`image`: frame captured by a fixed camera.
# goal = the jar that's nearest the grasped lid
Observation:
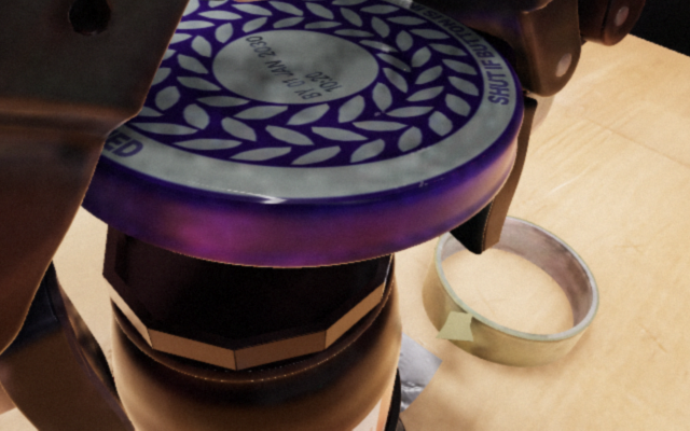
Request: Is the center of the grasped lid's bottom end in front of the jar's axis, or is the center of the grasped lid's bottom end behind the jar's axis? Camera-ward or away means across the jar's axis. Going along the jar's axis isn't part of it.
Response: In front
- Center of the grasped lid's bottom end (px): (297, 100)
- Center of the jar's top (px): (257, 221)
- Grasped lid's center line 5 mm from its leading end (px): (297, 71)
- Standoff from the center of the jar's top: 37.2 mm
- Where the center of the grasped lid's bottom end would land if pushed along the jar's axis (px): (296, 261)
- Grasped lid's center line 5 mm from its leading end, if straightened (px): (297, 71)
